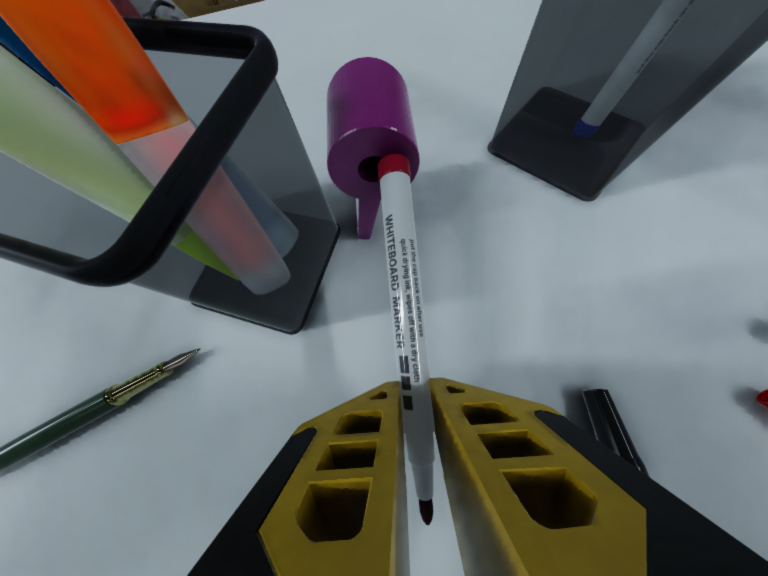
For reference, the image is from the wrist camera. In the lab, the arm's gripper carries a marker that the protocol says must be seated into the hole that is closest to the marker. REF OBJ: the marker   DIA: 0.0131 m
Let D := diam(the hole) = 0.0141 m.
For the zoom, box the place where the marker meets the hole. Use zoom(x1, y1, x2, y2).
zoom(300, 110, 480, 290)
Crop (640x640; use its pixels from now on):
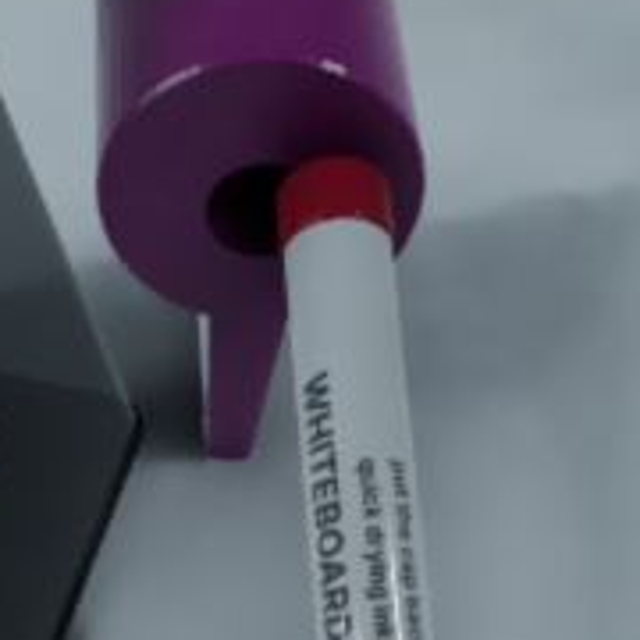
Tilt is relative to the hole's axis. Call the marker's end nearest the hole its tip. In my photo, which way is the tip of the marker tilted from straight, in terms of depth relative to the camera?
Toward the camera
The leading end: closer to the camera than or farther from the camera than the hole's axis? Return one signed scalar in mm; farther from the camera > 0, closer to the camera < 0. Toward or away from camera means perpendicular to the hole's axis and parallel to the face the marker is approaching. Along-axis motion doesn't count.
-3.5
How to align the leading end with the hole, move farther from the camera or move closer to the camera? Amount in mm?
Farther, 3.5 mm
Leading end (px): [331, 193]
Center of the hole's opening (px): [263, 213]
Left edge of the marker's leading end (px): [275, 200]
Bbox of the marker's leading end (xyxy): [276, 153, 387, 228]
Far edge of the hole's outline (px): [270, 256]
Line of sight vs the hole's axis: 44 degrees
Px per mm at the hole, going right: 8.2
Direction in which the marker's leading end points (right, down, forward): [-0.08, -0.98, 0.15]
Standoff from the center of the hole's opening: 1.9 mm
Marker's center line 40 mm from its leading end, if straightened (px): [370, 498]
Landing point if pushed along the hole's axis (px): [330, 180]
